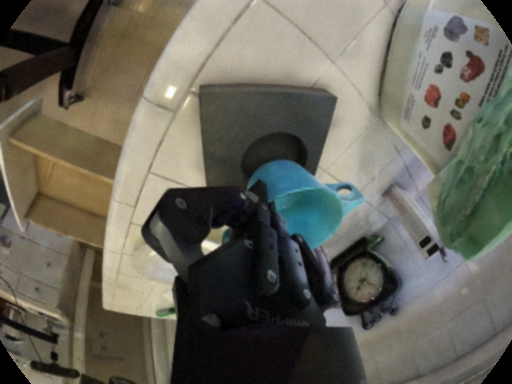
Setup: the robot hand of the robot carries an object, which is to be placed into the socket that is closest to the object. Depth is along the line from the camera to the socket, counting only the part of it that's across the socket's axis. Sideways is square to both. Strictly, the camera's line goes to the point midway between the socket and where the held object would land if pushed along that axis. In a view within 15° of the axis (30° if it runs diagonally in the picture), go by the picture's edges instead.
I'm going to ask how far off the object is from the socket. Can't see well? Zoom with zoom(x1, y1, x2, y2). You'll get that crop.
zoom(200, 100, 380, 280)
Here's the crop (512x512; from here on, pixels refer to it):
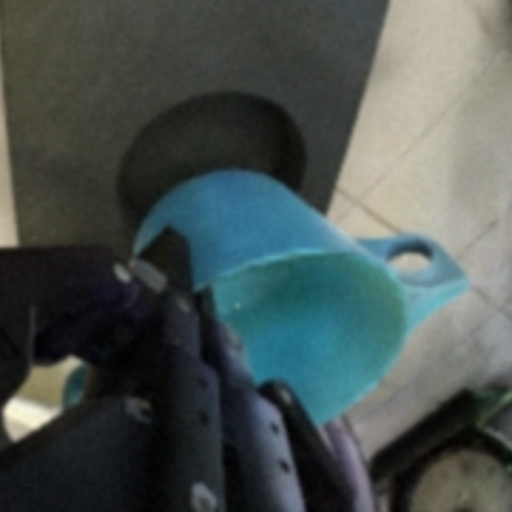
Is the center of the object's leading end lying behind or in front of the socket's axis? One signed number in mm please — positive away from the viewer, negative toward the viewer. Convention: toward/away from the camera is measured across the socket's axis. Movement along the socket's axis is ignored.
17
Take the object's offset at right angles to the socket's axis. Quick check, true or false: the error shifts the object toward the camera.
False
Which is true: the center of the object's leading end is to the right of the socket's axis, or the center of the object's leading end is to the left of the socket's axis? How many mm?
Left, 8 mm
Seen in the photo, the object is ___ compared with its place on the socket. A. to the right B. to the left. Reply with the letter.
B
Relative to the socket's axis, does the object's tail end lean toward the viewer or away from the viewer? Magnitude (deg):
Toward, 3°
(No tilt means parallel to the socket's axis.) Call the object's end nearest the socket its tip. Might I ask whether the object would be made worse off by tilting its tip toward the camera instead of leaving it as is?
No
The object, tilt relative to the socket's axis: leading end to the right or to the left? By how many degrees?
0°
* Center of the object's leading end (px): (219, 240)
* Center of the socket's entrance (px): (214, 180)
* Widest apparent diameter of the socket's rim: 198 px
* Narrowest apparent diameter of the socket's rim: 152 px
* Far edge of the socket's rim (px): (241, 242)
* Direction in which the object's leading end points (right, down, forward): [-0.19, -0.65, 0.73]
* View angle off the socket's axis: 41°
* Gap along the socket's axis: 14 mm
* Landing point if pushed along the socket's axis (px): (209, 217)
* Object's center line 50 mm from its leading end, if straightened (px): (260, 340)
